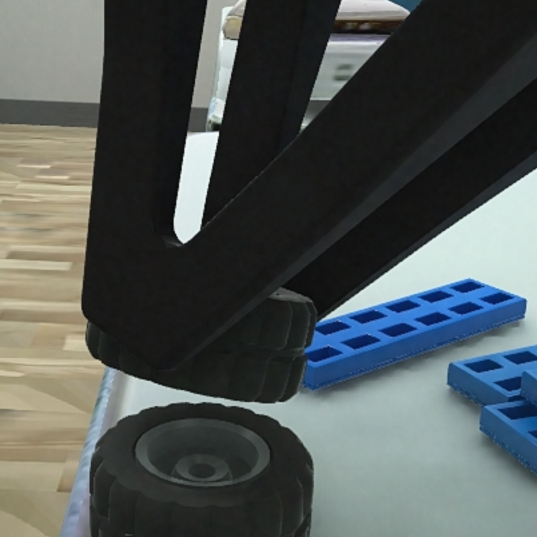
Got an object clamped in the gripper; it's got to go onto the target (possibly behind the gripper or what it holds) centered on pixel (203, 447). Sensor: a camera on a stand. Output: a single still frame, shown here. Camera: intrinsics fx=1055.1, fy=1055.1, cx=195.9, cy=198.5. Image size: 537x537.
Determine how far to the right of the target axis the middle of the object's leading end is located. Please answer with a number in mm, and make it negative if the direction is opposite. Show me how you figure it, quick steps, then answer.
Bottom at (189, 374), target at (203, 447)
Gap along the axis ≈ 8.5 mm
Pushed straight on, it lands at (187, 430)
Its miss has a component of 16.2 px to the left
Scale that way ≈ 7.29 px/mm
Offset = 16.2 / 7.29 = 2.2 mm
So: -2.2
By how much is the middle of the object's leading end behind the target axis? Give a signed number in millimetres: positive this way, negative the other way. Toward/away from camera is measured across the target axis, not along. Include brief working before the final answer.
Bottom at (189, 374), target at (203, 447)
Gap along the axis ≈ 8.5 mm
Pushed straight on, it lands at (187, 430)
Its miss has a component of 16.3 px away from the viewer
Scale that way ≈ 3.6 px/mm
Offset = 16.3 / 3.6 = 4.5 mm
So: +4.5
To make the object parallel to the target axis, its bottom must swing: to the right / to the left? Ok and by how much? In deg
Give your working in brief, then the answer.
Bottom at (189, 374)
10 mm back along its center line: (205, 303)
If it were straight, that would be at (192, 306)
The difference has a component of 13.4 px to the right
At about 7.37 px/mm, that's 13.4 / 7.37 = 1.8 mm
Its back end leans asin(1.8 / 10) = 10° that way, so its bottom points to the left
So: 10 degrees right
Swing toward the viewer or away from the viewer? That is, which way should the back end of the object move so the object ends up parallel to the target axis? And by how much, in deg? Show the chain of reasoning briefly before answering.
If it were straight, the object would be seen about 65° from end-on
It's seen about 80° from end-on
Its back end leans 80 - 65 = 15° away from the viewer, so its bottom points toward the viewer
So: 15 degrees toward
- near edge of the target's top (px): (201, 507)
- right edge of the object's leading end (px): (295, 399)
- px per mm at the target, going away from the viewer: 3.7
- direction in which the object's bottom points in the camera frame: [-0.22, 0.98, 0.01]
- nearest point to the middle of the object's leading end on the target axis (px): (205, 390)
